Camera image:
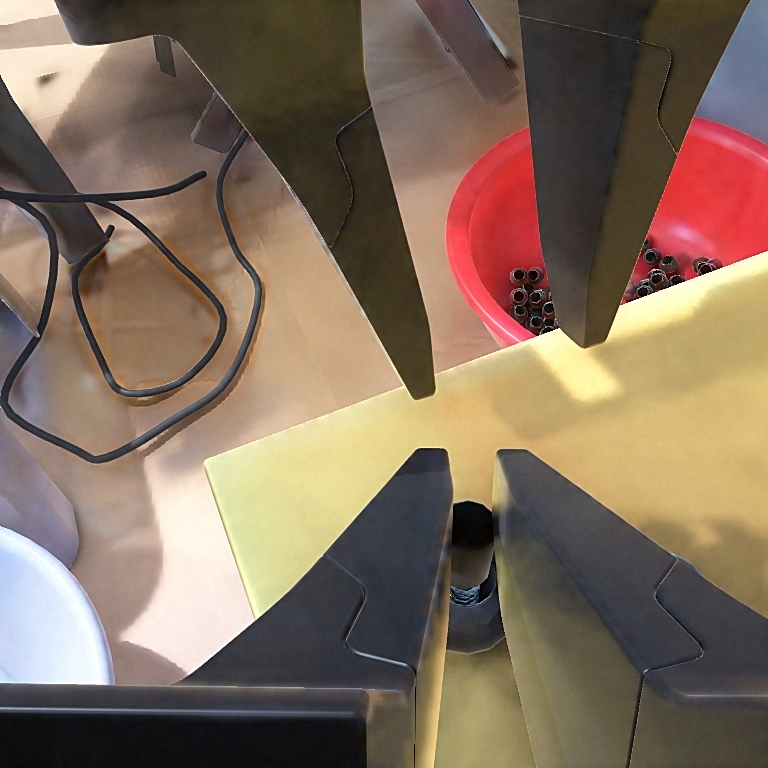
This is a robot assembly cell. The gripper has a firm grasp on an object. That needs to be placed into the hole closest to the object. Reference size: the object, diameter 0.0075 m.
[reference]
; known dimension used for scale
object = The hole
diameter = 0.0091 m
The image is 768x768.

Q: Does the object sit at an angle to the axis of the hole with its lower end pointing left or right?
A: left

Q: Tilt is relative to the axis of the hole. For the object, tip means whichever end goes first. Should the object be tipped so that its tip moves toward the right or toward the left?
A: Its tip should move toward the right.

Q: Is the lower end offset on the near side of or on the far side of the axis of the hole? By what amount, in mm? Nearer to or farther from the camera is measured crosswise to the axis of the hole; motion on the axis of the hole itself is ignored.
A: 0.4 mm to the near side

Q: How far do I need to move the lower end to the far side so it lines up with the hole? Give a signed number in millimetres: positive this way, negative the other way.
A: 0.4

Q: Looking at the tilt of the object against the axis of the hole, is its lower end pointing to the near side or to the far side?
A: near side

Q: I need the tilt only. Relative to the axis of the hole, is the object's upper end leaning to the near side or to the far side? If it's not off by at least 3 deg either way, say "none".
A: none

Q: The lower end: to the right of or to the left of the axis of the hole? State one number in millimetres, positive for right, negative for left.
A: -0.4
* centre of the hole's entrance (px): [465, 575]
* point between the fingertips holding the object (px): [464, 485]
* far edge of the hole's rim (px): [467, 546]
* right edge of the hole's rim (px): [496, 578]
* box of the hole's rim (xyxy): [435, 546, 495, 604]
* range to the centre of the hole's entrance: 12.7 cm
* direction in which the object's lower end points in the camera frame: [0.01, 0.61, 0.79]
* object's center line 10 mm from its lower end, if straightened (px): [465, 536]
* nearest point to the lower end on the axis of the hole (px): [466, 563]
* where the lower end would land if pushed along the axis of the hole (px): [462, 577]
